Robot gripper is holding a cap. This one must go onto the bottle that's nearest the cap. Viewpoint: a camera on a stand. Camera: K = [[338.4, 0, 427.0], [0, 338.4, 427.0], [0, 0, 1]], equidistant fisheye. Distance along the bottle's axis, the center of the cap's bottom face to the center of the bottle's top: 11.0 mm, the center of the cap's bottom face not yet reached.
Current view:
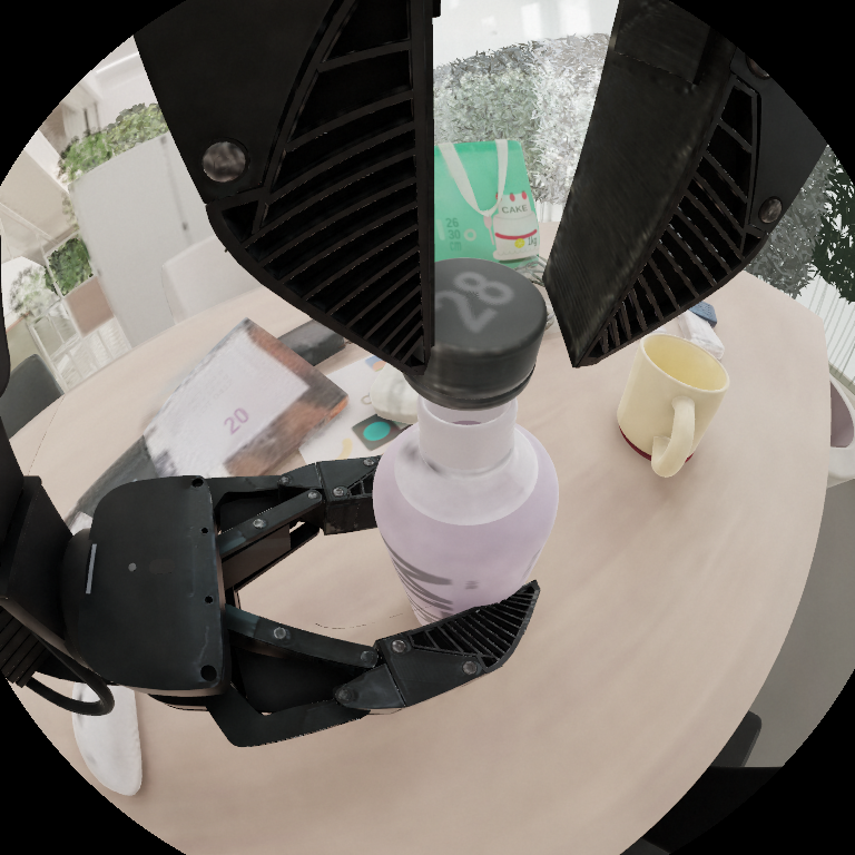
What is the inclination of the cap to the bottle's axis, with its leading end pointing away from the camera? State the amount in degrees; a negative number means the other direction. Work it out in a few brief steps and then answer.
If it were straight, the cap would be seen about 57° from end-on
It's seen about 41° from end-on
Its back end leans 57 - 41 = 16° toward the camera, so its leading end points away from the camera
Answer: 16

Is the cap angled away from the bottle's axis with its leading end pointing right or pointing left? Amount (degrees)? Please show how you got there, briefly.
Leading end at [466, 354]
10 mm back along its center line: [469, 322]
If it were straight, that would be at [466, 315]
The difference has a component of 3.5 px right
At about 4.85 px/mm, that's 3.5 / 4.85 = 0.7 mm
Its back end leans asin(0.7 / 10) = 4° that way, so its leading end points left
Answer: left, 4°

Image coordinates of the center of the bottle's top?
[467, 394]

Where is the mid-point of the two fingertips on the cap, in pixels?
[468, 326]

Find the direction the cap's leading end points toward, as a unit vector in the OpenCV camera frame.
[0.02, 0.48, 0.88]

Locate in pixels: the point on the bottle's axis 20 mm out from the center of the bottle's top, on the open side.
[466, 320]

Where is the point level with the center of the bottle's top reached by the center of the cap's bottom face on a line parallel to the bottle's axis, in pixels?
[466, 392]
